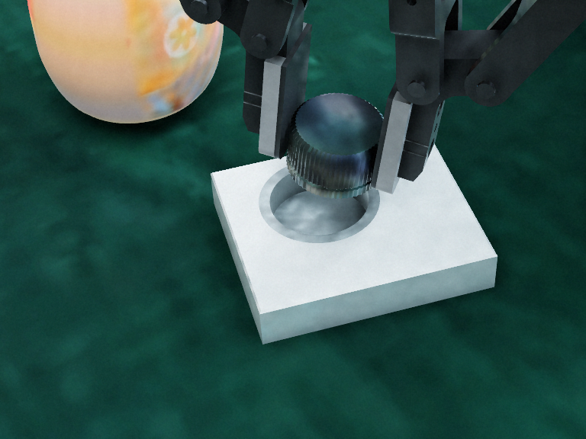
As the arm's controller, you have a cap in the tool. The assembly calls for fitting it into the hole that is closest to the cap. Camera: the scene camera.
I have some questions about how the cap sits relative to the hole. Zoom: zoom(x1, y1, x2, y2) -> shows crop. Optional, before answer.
zoom(250, 40, 500, 290)
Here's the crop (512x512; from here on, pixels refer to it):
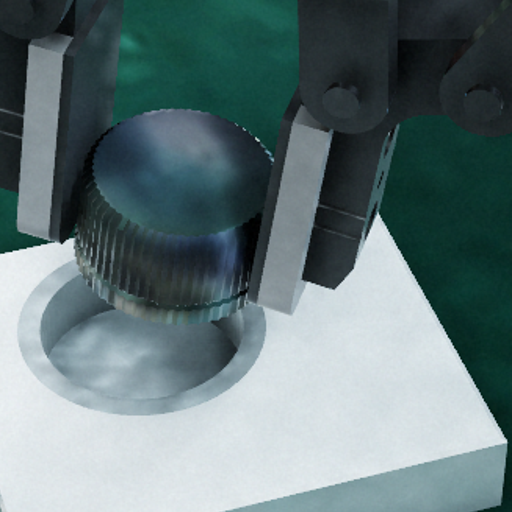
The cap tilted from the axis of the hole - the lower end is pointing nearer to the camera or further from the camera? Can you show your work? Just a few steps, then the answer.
If it were straight, the cap would be seen about 48° from end-on
It's seen about 44° from end-on
Its top leans 48 - 44 = 4° nearer to the camera, so its lower end points further from the camera
Answer: Further
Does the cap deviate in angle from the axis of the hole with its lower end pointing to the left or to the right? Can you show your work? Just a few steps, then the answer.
Lower end at [173, 251]
10 mm back along its center line: [179, 205]
If it were straight, that would be at [171, 201]
The difference has a component of 7.3 px to the right
At about 6.81 px/mm, that's 7.3 / 6.81 = 1.1 mm
Its top leans asin(1.1 / 10) = 6° that way, so its lower end points to the left
Answer: Left
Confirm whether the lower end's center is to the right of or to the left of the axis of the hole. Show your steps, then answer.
Lower end at [173, 251], hole at [141, 326]
Gap along the axis ≈ 9.8 mm
Pushed straight in, it lands at [174, 299]
Its miss has a component of 34.2 px to the right
Scale that way ≈ 6.59 px/mm
Offset = 34.2 / 6.59 = 5.2 mm
Answer: Right
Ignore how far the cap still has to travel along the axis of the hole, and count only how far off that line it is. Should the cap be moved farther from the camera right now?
No
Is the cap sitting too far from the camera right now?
Yes
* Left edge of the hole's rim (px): [39, 330]
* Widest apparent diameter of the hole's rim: 204 px
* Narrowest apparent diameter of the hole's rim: 140 px
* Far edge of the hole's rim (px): [139, 258]
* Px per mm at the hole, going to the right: 6.6
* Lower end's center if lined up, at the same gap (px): [139, 279]
